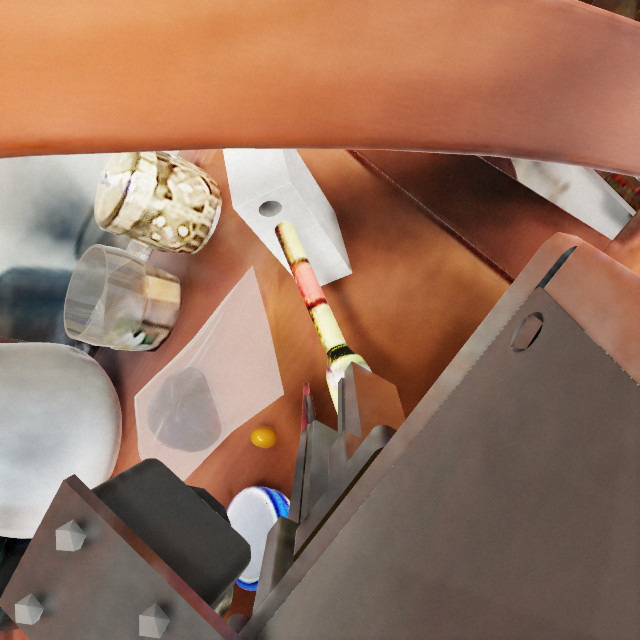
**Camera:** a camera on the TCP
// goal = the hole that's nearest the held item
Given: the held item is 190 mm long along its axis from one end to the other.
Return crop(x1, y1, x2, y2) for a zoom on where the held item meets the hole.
crop(160, 110, 350, 300)
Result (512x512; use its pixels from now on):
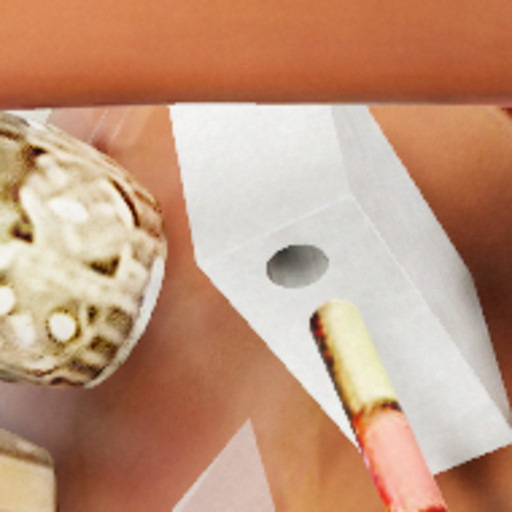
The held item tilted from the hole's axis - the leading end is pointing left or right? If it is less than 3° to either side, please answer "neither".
Left
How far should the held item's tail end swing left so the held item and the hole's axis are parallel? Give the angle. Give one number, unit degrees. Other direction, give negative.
+8
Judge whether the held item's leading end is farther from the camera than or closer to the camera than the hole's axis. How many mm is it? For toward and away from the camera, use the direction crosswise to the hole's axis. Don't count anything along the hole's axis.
12.7 mm closer
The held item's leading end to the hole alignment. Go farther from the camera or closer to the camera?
Farther
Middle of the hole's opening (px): [297, 266]
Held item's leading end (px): [330, 311]
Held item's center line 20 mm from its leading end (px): [379, 423]
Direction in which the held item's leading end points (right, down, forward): [-0.35, -0.80, 0.48]
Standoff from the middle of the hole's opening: 20.3 mm
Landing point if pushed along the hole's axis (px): [305, 202]
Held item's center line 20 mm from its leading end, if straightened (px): [356, 429]
